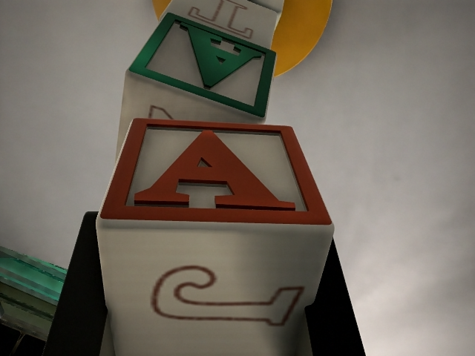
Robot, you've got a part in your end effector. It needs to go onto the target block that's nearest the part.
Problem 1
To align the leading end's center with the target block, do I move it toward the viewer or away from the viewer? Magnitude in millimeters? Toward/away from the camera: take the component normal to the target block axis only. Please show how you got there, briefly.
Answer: Leading end at (210, 187), target block at (181, 148)
Gap along the axis ≈ 11.1 mm
Pushed straight on, it lands at (220, 152)
Its miss has a component of 9.3 px toward the viewer
Scale that way ≈ 3.25 px/mm
Offset = 9.3 / 3.25 = 2.9 mm
Answer: away, 2.9 mm

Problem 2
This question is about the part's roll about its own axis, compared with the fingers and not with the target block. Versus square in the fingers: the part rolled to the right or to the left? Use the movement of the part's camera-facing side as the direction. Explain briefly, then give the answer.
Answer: Across its leading end, its midline runs from (134, 184) to (282, 189)
Square in the fingers, that would run from (134, 186) to (282, 187)
So it's rolled about 2° to the right
Answer: right

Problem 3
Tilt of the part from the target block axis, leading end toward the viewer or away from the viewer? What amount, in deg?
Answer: away, 15°

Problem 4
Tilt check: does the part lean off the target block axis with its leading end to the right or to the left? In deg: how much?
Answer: left, 9°

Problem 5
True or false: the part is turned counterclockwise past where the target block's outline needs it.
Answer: True

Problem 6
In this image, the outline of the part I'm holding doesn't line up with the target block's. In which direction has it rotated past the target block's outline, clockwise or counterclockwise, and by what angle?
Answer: Counterclockwise, 12°.

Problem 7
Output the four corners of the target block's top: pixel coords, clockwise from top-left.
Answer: (123, 69), (267, 120), (226, 209), (111, 172)

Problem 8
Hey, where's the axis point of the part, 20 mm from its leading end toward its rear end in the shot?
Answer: (211, 256)

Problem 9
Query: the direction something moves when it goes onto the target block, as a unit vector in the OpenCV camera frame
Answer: [0.15, -0.69, 0.70]
